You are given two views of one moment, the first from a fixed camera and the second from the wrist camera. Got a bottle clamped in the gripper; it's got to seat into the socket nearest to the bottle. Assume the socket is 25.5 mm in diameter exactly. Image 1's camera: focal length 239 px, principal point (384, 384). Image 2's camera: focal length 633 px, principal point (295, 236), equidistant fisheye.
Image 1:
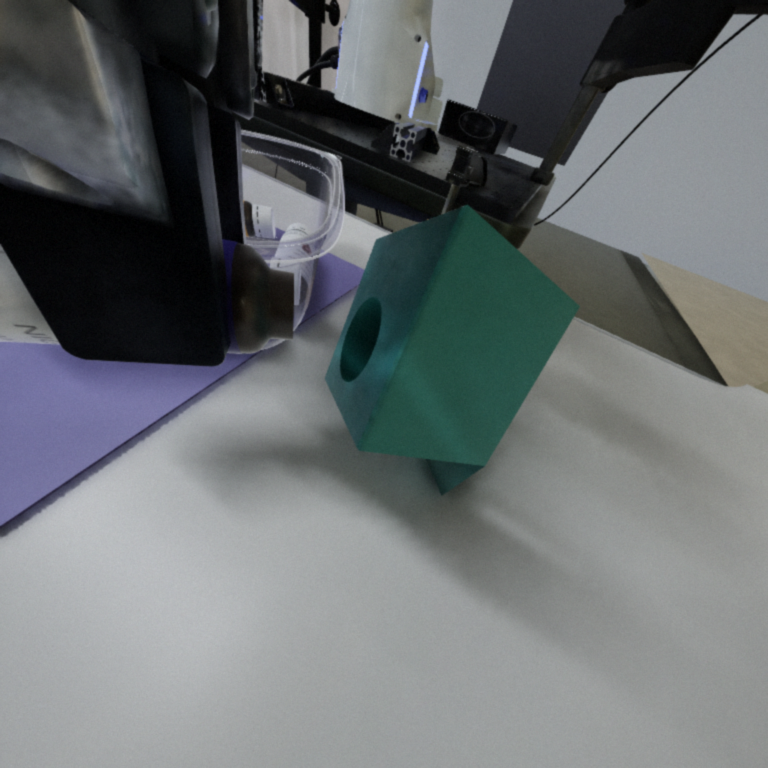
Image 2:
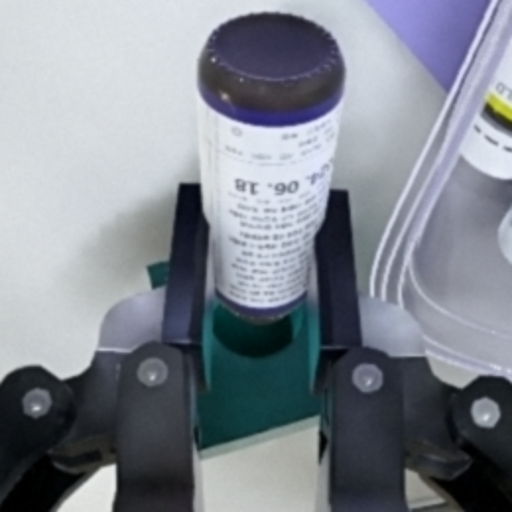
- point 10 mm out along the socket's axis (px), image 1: (325, 327)
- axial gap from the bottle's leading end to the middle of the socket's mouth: 19 mm
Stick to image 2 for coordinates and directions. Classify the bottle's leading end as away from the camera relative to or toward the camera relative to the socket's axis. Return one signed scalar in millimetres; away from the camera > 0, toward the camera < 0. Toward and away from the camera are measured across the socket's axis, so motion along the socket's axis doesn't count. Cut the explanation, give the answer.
-2
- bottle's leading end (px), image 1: (293, 307)
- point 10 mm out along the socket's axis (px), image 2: (257, 299)
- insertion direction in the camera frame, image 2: [-0.12, 0.40, 0.91]
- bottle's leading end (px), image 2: (259, 295)
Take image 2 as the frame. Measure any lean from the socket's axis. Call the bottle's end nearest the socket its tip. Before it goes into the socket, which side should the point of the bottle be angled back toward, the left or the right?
It should be angled back toward the left.
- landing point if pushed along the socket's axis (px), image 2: (254, 318)
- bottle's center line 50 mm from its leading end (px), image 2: (267, 138)
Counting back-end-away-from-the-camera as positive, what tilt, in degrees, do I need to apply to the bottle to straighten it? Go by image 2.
-15 degrees
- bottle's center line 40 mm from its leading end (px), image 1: (64, 279)
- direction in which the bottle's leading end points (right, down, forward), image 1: [0.93, 0.01, 0.37]
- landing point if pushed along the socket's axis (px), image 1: (361, 334)
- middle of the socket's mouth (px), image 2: (254, 311)
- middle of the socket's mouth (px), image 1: (358, 339)
